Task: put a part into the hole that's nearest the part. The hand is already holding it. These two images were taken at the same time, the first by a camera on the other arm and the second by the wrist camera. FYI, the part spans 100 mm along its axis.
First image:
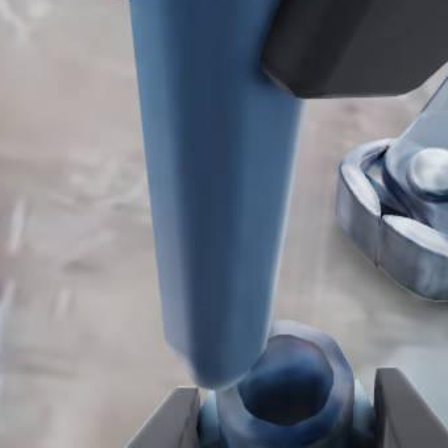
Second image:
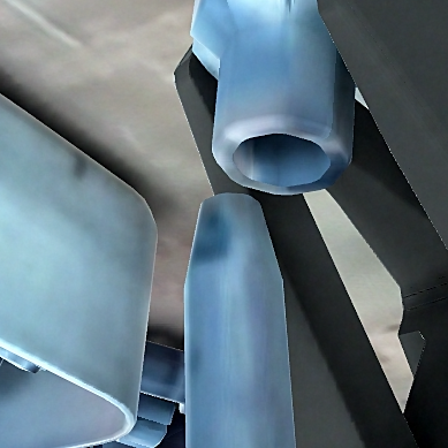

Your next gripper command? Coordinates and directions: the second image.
Swing the part's tail end 7° left, pivoting on its leading end. Shift the part 5.2 mm right and 4.9 mm toward the camera. Then guide it straight in.
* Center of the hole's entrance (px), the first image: x=285, y=378
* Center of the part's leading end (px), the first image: x=216, y=359
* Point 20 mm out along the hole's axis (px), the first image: x=283, y=280
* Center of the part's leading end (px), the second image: x=229, y=208
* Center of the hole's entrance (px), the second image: x=281, y=160
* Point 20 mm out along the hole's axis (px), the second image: x=270, y=335
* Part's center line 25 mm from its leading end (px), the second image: x=240, y=437
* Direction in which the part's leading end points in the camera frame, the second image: [-0.04, -0.77, 0.64]
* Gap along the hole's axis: 3.6 mm
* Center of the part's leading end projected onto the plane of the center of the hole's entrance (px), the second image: x=232, y=180
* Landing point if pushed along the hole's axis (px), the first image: x=219, y=374
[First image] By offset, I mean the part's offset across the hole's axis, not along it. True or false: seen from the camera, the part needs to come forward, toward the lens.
True
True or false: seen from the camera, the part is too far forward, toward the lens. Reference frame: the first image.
False
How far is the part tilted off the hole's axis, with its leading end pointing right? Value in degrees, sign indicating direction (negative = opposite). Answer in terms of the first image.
-4
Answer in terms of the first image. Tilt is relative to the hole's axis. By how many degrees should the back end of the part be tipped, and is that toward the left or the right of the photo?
4°, toward the left.
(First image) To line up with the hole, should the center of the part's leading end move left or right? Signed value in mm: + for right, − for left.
7.0
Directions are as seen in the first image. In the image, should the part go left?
No
